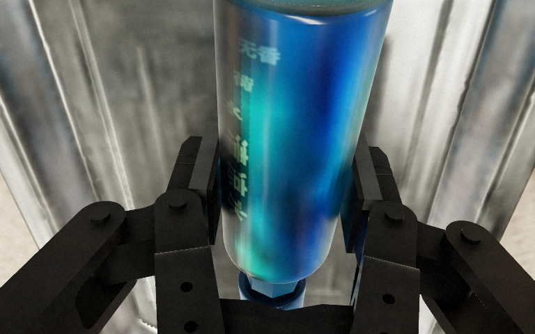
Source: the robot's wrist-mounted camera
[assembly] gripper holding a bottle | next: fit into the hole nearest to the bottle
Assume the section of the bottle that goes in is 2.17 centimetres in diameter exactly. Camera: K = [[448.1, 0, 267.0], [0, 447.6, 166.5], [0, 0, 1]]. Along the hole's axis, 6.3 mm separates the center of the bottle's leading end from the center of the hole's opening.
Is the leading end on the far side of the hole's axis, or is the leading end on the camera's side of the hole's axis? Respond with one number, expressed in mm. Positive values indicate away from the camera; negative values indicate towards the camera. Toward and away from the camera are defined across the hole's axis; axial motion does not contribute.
-1.7
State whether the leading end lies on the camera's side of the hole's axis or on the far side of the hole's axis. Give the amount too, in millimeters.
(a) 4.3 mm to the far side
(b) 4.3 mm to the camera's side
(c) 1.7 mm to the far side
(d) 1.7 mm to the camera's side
d
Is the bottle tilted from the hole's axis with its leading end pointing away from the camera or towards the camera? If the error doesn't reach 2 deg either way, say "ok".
Away
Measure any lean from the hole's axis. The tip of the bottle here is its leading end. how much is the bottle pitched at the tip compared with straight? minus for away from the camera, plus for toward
-7°
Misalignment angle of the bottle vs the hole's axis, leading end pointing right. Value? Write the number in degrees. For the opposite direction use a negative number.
-3
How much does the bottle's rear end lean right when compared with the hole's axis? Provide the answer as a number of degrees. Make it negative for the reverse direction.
3
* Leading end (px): (273, 272)
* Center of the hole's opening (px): (272, 278)
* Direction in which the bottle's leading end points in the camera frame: [-0.05, 0.70, 0.72]
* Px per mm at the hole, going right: 2.4
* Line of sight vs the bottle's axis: 31 deg
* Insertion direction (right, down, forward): [0.01, 0.78, 0.63]
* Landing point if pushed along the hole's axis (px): (273, 281)
